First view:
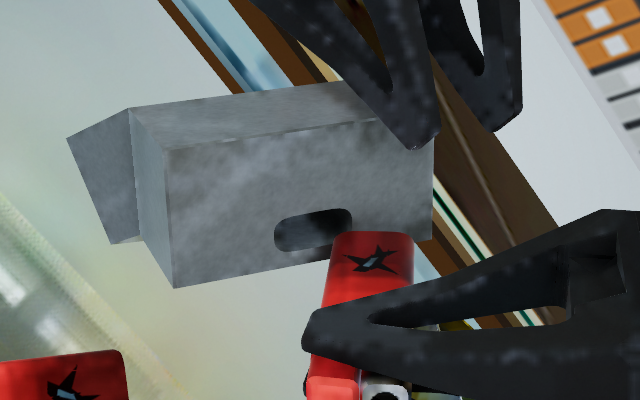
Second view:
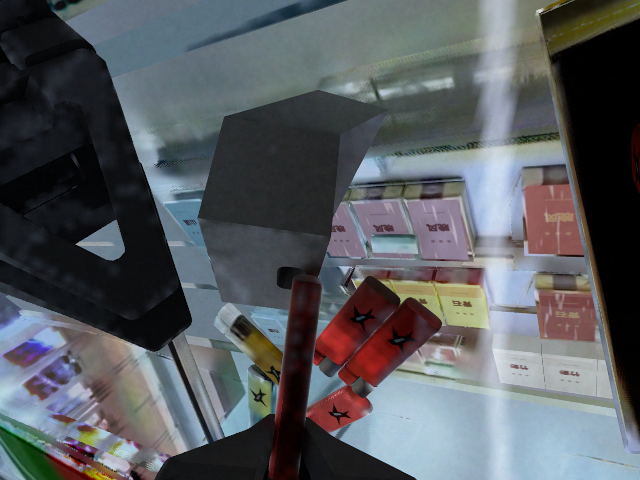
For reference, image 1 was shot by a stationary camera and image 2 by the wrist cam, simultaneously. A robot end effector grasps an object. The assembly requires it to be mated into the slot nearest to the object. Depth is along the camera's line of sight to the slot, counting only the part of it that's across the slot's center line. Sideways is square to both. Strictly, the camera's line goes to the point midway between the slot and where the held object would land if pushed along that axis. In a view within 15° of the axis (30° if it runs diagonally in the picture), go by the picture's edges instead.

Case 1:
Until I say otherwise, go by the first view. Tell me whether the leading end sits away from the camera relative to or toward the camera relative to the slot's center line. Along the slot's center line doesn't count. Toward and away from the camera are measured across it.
away
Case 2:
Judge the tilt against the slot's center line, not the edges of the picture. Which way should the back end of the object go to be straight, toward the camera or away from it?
Away from the camera, by 19°.
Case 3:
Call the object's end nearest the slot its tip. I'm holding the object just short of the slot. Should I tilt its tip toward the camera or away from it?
Toward the camera.
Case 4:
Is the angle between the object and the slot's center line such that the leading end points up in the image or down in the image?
up
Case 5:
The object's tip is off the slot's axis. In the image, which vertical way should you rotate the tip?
Down
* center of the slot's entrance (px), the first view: (313, 230)
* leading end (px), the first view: (373, 244)
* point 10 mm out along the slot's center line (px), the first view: (327, 243)
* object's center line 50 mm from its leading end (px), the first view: (364, 330)
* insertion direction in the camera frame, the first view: [-0.38, -0.34, 0.86]
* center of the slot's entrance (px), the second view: (290, 279)
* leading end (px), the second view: (307, 277)
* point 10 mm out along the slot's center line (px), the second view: (287, 303)
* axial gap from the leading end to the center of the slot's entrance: 5.1 mm
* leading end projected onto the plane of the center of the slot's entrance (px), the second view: (309, 264)
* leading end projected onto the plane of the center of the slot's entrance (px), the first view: (366, 238)
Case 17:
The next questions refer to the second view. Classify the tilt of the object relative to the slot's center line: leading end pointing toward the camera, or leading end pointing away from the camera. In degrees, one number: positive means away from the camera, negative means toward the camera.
-27
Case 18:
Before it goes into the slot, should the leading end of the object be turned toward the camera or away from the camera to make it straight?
away
